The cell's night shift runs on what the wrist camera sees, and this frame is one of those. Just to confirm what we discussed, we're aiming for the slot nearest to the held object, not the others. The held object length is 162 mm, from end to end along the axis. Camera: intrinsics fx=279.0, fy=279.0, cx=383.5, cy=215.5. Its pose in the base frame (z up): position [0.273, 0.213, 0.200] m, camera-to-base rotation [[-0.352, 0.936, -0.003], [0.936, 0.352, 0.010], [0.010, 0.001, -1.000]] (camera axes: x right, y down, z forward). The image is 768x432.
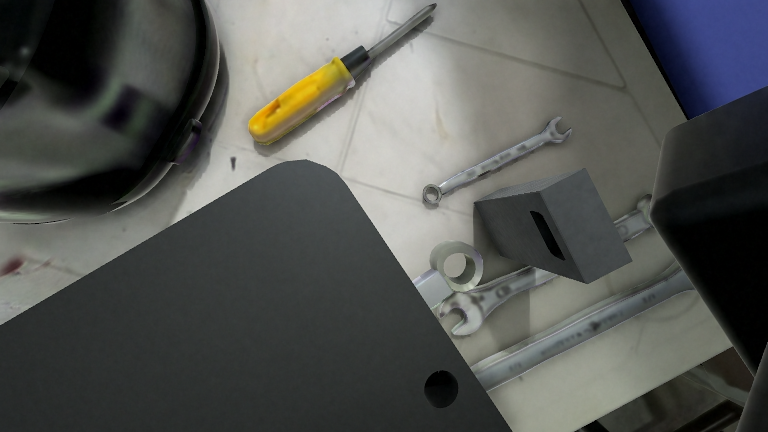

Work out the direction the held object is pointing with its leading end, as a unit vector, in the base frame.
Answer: [-0.81, 0.58, -0.06]

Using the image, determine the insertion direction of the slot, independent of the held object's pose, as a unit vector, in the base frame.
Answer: [-0.74, 0.68, 0.00]

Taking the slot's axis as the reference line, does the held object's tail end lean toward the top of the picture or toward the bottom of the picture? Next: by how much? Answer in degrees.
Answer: 8° down

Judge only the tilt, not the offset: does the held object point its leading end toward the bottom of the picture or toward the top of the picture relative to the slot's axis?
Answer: Up

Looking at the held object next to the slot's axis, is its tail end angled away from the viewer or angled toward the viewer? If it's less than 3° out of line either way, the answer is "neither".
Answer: neither

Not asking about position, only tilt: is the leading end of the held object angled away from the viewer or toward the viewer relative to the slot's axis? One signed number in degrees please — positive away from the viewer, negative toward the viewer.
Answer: 1

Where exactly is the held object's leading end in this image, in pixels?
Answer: (476, 251)

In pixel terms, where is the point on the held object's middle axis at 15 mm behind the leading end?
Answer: (450, 269)

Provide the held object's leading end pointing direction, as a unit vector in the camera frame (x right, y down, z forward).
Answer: [0.83, -0.56, 0.07]

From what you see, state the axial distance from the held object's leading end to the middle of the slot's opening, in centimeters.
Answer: 3.2

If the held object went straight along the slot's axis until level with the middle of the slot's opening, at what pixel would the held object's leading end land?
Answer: (537, 220)
